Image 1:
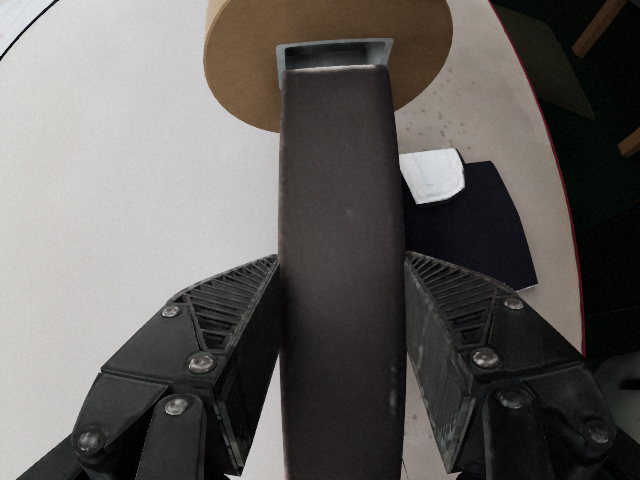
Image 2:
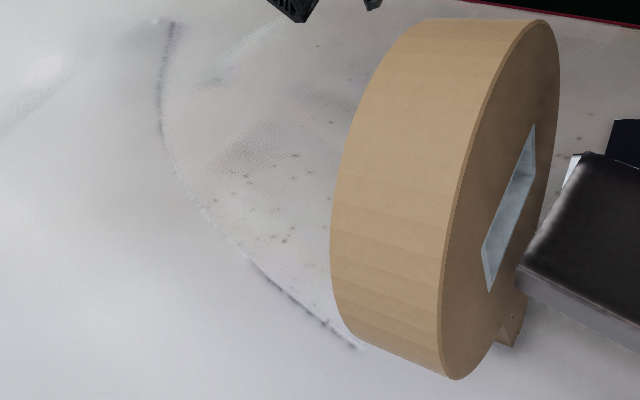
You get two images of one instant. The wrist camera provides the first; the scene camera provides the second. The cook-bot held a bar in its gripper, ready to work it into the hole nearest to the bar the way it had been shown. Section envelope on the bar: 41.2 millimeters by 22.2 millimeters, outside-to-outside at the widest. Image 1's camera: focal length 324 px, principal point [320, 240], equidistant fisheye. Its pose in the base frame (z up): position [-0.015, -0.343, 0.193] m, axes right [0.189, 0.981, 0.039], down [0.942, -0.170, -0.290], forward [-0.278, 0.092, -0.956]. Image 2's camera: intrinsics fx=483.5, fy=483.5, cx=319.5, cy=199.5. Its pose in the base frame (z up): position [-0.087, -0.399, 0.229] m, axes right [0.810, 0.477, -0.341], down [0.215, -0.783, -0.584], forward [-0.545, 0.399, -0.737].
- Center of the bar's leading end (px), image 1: [336, 80]
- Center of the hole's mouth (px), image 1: [334, 63]
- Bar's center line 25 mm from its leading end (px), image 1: [338, 133]
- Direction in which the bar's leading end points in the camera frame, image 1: [-0.01, -0.99, 0.13]
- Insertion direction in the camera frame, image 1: [-0.19, -0.94, 0.28]
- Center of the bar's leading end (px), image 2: [547, 220]
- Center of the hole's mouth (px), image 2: [511, 207]
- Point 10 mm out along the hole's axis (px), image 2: [545, 215]
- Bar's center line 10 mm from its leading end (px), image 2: [581, 235]
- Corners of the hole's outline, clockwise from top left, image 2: [531, 132], [532, 179], [491, 282], [485, 243]
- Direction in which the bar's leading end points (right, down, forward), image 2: [-0.76, -0.43, 0.48]
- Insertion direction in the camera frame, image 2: [-0.81, -0.22, 0.55]
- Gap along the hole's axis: 11.0 mm
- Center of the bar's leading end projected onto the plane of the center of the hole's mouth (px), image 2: [510, 211]
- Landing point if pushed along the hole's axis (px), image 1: [330, 63]
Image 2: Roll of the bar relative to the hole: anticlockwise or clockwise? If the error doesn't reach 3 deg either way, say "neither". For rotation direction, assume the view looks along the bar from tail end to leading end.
Anticlockwise
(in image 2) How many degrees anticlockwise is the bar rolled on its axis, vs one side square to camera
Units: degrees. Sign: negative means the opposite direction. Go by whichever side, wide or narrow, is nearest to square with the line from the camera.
-22
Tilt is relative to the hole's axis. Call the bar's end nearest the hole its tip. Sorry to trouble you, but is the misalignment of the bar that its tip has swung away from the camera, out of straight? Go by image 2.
No
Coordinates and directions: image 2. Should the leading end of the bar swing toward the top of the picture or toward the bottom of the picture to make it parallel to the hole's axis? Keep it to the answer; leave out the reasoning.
Down
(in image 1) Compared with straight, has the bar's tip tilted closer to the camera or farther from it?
Closer to the camera.
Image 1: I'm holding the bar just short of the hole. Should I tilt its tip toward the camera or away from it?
Away from the camera.
